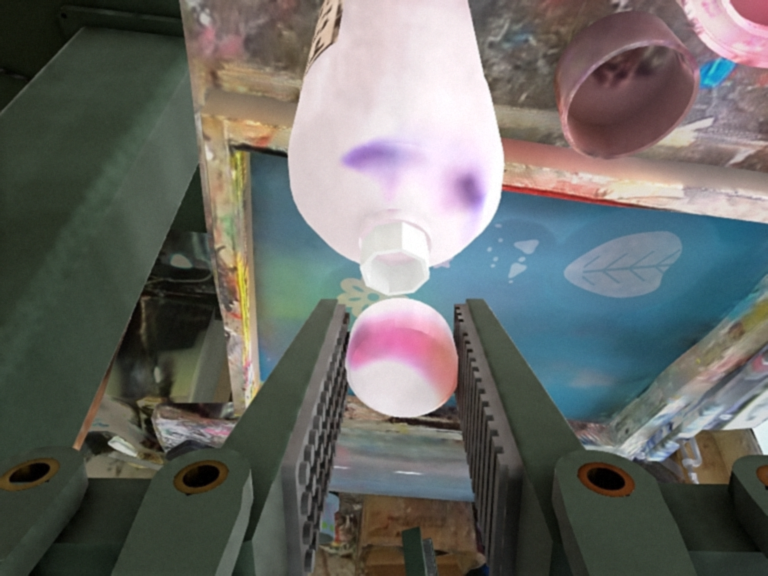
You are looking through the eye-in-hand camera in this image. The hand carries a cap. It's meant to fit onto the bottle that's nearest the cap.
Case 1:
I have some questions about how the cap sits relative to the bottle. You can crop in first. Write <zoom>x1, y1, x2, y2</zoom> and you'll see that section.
<zoom>200, 100, 570, 470</zoom>
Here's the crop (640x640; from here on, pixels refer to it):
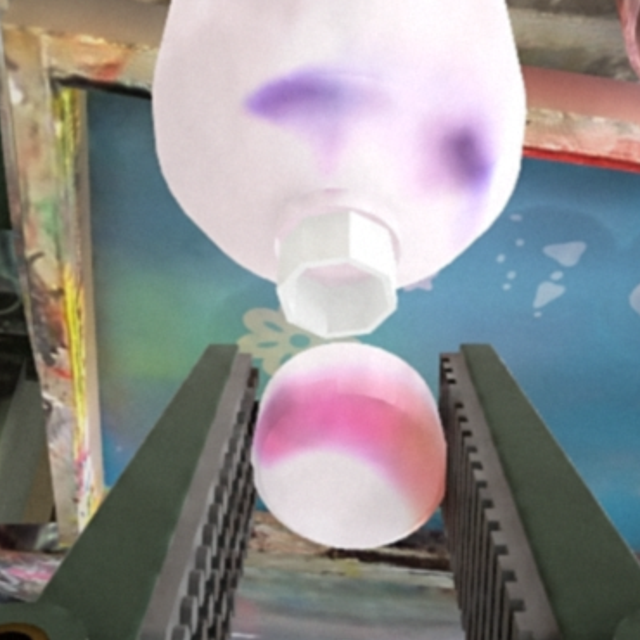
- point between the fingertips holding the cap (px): [349, 425]

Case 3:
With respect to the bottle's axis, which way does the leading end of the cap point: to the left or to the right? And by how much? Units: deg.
0.1° left

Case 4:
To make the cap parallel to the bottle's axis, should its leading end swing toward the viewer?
yes

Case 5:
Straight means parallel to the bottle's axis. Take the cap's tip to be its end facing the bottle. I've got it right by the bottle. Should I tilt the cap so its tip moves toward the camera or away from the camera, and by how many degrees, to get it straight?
Tip toward the camera, 29.7°
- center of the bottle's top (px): [336, 299]
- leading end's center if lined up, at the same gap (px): [332, 455]
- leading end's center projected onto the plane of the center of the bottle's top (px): [350, 265]

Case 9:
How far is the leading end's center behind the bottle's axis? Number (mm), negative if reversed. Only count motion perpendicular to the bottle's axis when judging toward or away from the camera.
-9.0

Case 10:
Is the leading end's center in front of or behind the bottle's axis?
in front

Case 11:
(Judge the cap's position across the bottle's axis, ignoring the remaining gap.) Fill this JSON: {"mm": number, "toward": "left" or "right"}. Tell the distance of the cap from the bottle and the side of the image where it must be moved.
{"mm": 2.4, "toward": "left"}

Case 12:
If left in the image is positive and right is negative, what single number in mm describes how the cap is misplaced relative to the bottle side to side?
-2.4 mm
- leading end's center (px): [348, 423]
